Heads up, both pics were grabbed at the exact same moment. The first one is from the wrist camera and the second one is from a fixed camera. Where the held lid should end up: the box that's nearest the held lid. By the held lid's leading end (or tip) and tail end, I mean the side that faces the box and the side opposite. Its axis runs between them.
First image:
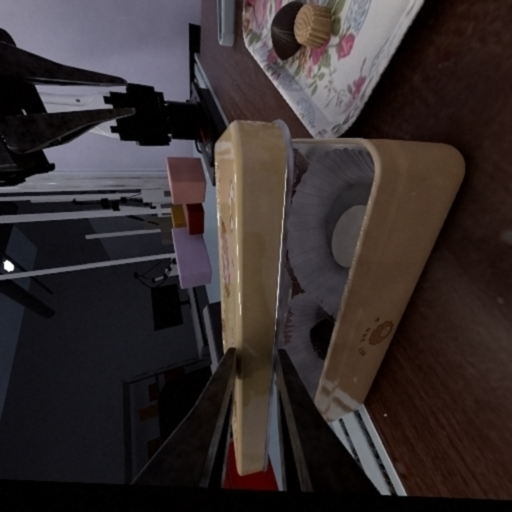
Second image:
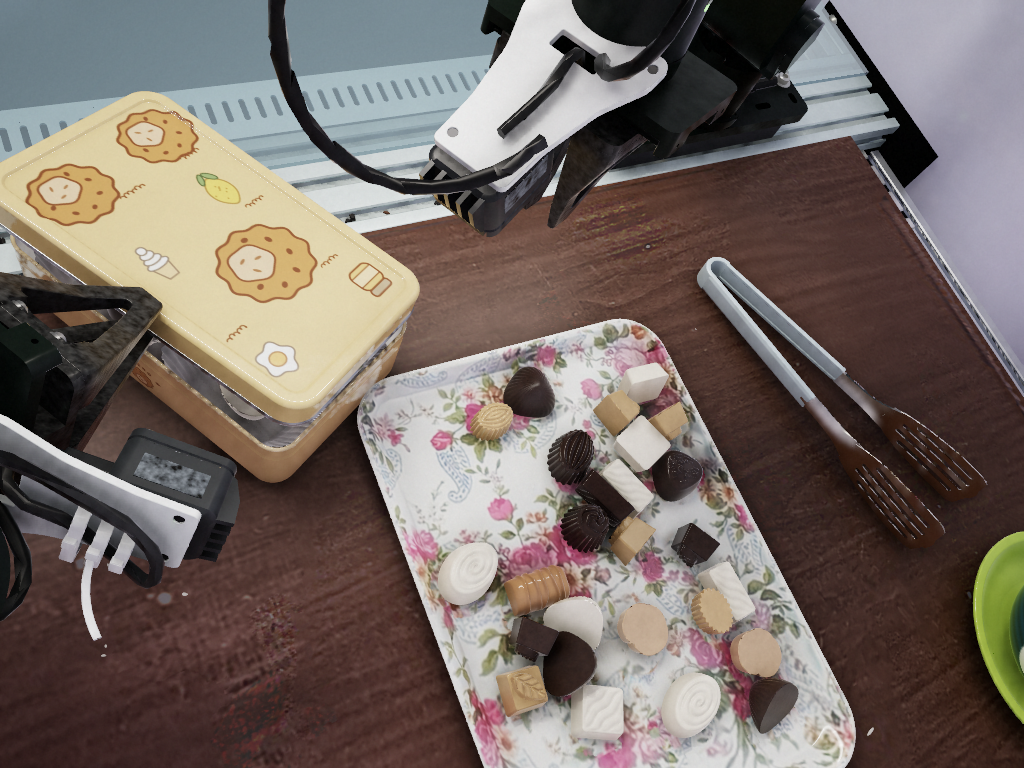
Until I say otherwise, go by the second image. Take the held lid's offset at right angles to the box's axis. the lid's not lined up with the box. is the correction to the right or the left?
to the right
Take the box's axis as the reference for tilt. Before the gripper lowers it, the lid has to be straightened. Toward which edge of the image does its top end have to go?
Left
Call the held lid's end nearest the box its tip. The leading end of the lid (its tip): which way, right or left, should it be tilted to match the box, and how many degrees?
Right, 7.2°
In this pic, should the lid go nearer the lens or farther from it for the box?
Nearer
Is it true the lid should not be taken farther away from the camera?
Yes
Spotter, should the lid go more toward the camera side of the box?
Yes
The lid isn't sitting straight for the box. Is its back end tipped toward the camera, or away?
Away
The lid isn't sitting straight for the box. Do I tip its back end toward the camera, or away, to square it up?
Toward
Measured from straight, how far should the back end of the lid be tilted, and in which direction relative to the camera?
7.1°, toward the camera
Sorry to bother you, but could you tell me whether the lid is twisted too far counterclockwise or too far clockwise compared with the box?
Counterclockwise
